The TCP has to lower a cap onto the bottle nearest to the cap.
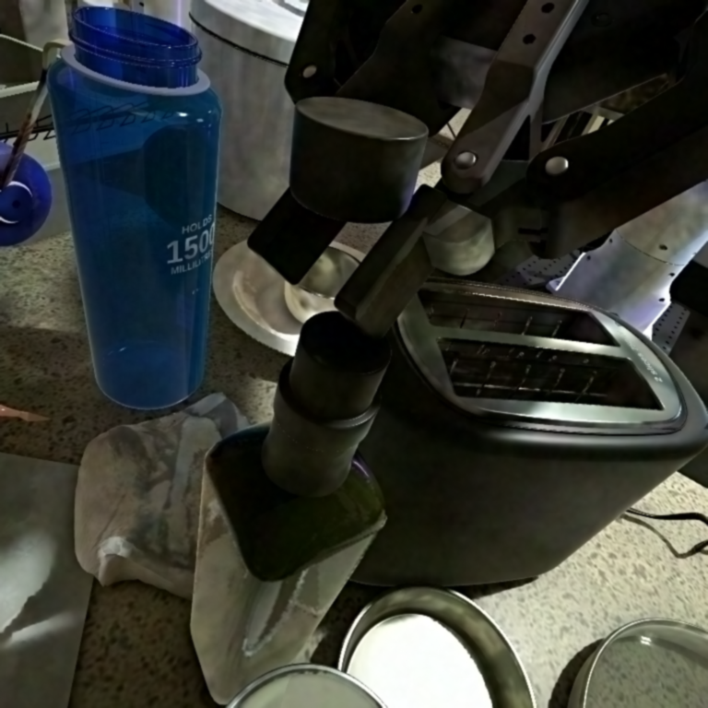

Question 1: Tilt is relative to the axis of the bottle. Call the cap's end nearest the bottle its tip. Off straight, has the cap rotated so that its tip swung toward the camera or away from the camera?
Toward the camera
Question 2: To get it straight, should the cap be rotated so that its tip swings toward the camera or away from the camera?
Away from the camera
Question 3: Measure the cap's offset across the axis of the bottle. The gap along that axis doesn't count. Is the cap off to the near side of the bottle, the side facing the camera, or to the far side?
far
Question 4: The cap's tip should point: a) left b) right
a
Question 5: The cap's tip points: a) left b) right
b
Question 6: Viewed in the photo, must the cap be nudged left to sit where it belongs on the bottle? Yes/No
No
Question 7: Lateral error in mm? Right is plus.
-10.1 mm
